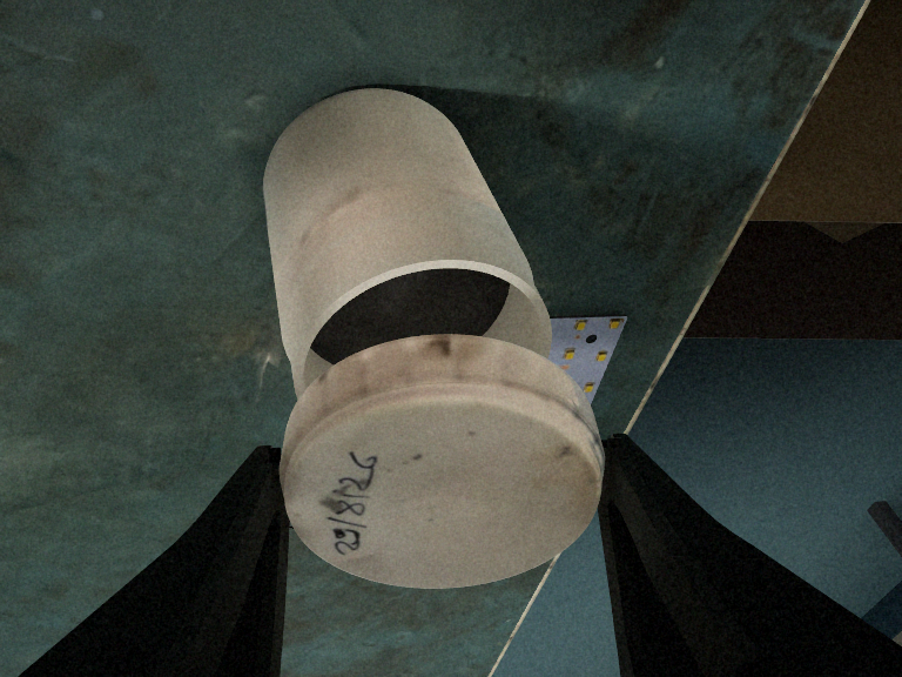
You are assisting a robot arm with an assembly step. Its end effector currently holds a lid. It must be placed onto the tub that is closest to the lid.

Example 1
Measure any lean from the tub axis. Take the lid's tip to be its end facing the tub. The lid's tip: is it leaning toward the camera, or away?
away

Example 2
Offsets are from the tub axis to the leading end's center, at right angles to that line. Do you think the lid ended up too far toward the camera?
No

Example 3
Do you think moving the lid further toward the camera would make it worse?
No

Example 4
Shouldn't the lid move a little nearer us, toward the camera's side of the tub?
Yes

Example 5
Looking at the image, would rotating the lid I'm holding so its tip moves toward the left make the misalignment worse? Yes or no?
No
